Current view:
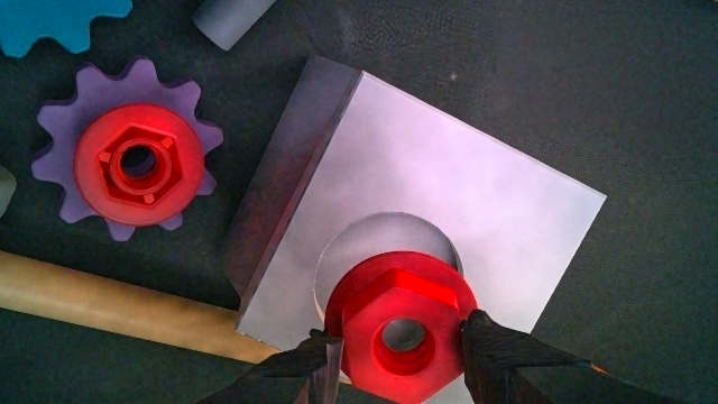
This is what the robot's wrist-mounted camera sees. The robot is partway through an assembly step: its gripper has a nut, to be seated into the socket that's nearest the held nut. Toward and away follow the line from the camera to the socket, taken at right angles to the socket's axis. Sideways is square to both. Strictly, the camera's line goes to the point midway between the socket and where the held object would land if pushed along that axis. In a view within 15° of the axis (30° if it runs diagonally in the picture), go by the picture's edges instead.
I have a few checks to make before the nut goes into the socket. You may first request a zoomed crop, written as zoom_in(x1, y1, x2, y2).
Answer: zoom_in(240, 104, 540, 404)
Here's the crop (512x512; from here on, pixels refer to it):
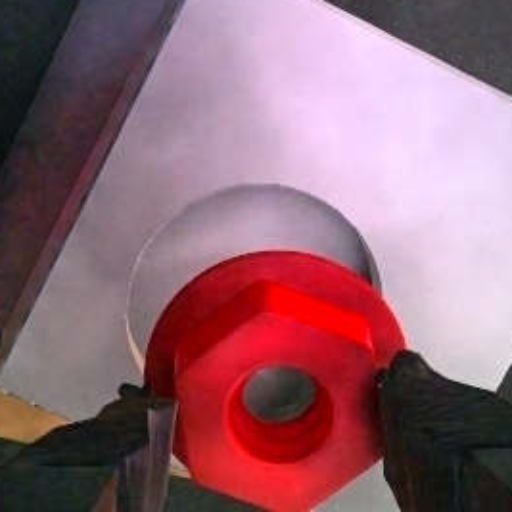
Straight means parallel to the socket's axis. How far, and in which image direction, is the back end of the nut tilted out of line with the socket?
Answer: 5.6° to the left
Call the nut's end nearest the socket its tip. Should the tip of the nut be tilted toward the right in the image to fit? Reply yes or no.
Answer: no
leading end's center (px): (276, 374)
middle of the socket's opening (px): (255, 310)
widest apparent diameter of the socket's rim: 259 px
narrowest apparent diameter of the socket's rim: 245 px
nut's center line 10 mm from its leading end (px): (279, 406)
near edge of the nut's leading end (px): (230, 256)
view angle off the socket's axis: 19.0°
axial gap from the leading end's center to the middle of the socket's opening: 26.1 mm
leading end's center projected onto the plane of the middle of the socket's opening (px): (252, 313)
